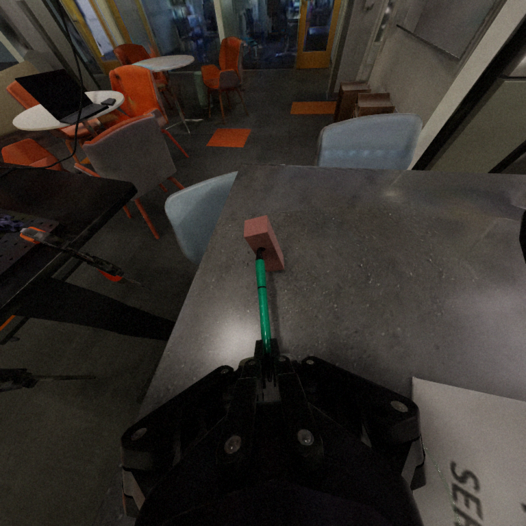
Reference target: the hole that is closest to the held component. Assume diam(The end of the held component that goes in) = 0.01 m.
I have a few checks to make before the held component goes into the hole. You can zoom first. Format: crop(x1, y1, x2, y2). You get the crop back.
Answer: crop(210, 200, 310, 300)
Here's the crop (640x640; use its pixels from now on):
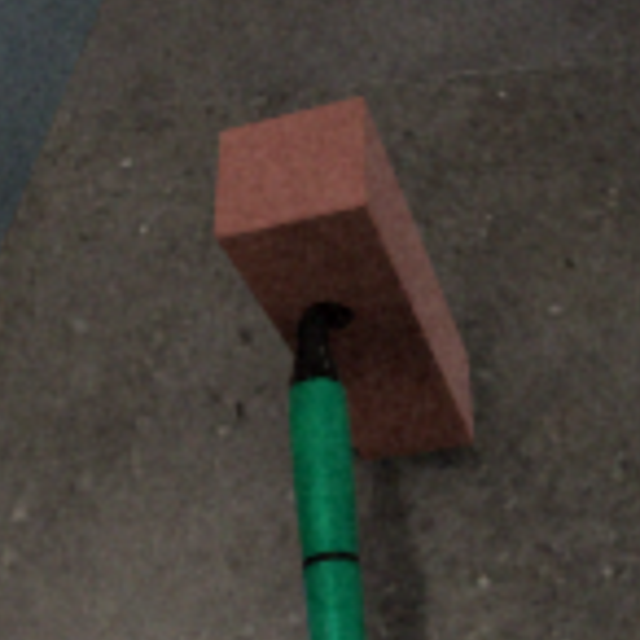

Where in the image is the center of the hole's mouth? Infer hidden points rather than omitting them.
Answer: [328, 316]

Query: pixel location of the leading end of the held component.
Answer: [310, 321]

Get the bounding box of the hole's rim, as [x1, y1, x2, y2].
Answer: [302, 301, 353, 331]

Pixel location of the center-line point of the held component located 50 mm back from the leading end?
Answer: [329, 545]

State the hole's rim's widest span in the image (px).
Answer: 51 px

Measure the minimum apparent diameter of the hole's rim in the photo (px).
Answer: 30 px

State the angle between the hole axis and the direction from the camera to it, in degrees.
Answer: 54.8°

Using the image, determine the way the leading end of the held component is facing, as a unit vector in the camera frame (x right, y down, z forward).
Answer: [-0.08, -0.86, 0.50]

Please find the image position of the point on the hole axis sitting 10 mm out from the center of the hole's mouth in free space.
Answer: [328, 357]

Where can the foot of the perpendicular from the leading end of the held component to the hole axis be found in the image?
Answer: [328, 319]

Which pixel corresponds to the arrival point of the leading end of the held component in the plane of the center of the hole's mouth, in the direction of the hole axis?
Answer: [310, 318]

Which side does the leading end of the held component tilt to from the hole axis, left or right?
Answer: left

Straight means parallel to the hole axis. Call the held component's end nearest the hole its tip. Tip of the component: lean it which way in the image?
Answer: Right

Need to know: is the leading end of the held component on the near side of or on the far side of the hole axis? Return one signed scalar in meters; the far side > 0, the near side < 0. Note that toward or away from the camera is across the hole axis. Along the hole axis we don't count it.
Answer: 0.001

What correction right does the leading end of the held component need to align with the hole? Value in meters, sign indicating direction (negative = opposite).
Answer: 0.004

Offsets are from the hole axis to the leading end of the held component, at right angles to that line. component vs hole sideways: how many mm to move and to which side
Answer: 4 mm, right
